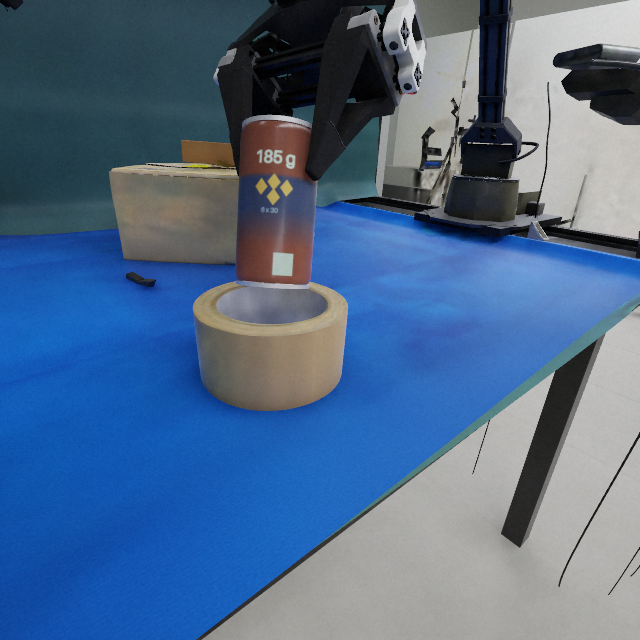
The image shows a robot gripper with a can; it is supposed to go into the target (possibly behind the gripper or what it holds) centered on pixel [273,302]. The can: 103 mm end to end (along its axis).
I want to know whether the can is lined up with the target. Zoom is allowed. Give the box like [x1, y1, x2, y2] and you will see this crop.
[60, 50, 390, 380]
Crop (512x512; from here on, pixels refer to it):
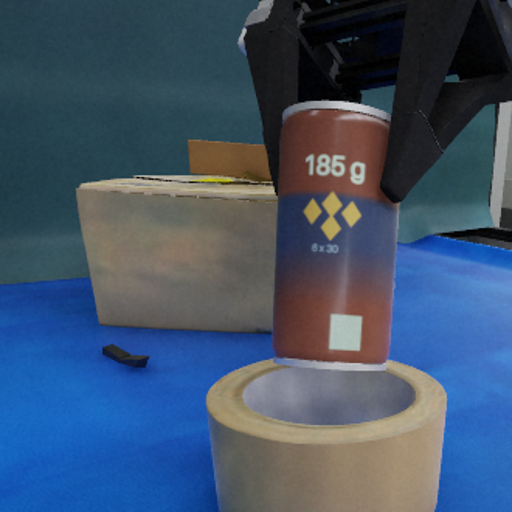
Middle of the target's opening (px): (330, 391)
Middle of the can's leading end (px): (330, 365)
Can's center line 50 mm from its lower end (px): (336, 251)
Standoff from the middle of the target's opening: 12 mm
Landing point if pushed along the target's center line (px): (330, 390)
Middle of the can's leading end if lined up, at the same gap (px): (330, 366)
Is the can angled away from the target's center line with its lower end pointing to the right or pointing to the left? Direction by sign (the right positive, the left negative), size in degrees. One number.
-3
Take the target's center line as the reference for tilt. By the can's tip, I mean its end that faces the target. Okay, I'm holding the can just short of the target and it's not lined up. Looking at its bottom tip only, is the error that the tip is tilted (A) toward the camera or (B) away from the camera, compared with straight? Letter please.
A
